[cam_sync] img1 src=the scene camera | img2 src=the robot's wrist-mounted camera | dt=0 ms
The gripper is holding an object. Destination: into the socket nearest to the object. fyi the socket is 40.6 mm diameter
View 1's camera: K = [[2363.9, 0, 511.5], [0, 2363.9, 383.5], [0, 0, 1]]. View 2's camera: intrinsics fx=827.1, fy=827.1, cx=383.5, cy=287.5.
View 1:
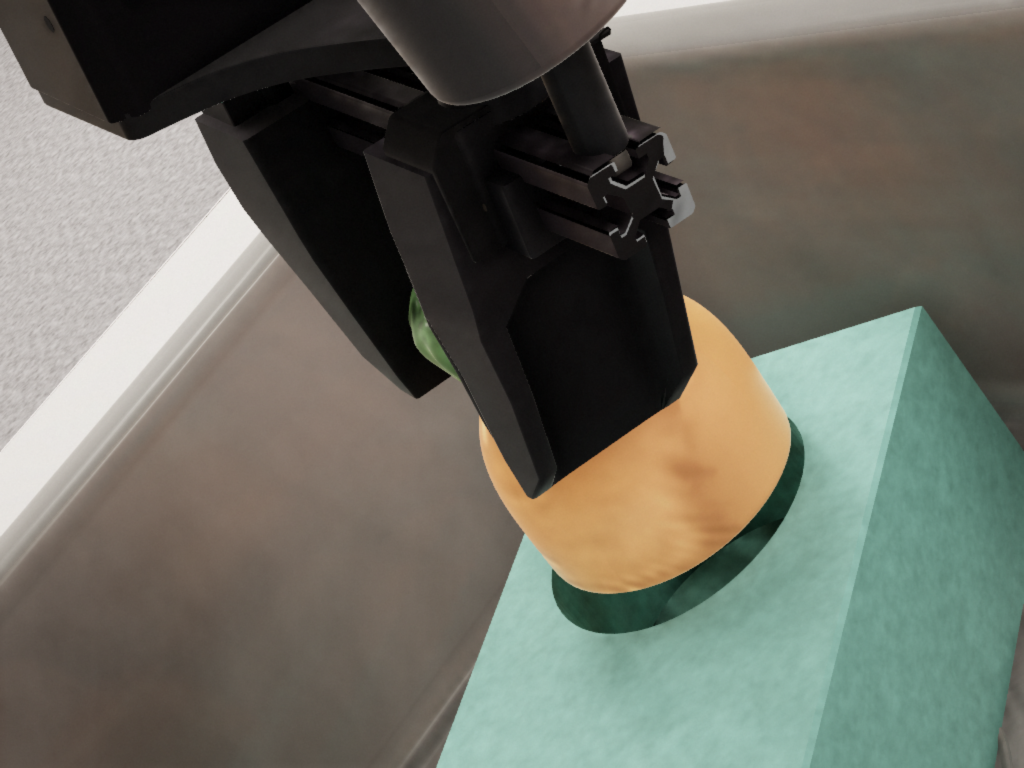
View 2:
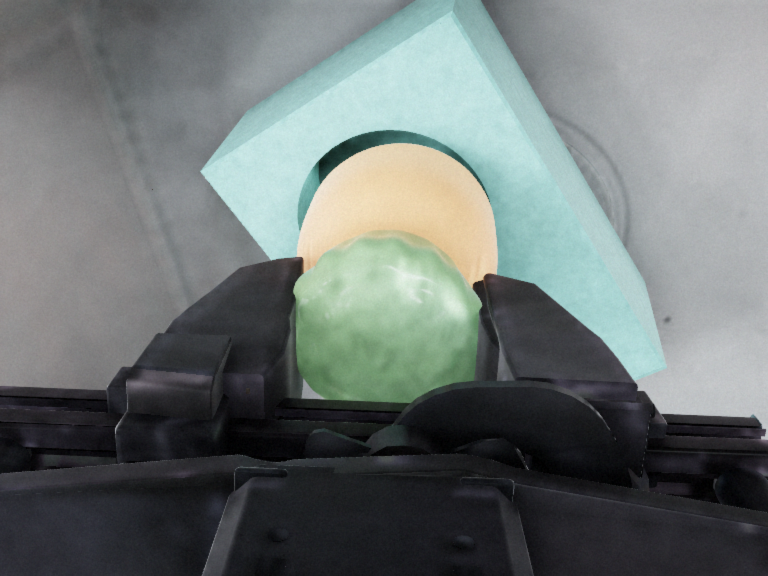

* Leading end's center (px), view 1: [667, 491]
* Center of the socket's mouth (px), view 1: [674, 516]
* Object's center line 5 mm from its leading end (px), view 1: [648, 465]
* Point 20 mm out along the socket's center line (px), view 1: [592, 415]
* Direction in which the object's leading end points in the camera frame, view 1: [0.51, 0.71, 0.48]
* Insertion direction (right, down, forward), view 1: [0.57, 0.68, 0.46]
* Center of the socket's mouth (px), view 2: [394, 224]
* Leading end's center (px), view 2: [401, 232]
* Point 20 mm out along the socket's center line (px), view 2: [382, 274]
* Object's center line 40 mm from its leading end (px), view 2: [383, 340]
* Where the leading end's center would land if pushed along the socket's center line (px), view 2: [404, 221]
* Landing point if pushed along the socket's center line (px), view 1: [686, 515]

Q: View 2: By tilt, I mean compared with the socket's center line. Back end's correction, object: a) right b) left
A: b

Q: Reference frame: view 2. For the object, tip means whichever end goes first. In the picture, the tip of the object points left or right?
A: left

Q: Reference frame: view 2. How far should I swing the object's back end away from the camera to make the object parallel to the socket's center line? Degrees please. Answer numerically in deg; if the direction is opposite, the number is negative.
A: 3.4

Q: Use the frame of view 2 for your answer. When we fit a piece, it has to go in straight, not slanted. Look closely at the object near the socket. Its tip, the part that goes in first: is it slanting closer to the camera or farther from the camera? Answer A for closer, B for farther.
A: B

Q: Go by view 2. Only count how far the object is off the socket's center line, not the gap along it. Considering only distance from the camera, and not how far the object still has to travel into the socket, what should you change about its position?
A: Move it farther from the camera

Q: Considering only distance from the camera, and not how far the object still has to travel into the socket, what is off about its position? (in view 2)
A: It is too close to the camera

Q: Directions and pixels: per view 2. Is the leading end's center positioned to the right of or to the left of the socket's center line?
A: Right

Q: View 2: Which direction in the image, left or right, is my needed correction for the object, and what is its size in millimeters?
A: Left, 1.7 mm

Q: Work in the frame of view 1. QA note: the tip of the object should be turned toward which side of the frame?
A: Right

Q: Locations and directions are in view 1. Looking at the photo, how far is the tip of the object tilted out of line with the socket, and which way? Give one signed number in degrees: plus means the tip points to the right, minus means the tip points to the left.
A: -3.6°

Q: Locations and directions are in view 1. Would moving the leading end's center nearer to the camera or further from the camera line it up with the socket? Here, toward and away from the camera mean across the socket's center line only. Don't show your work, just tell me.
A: Further
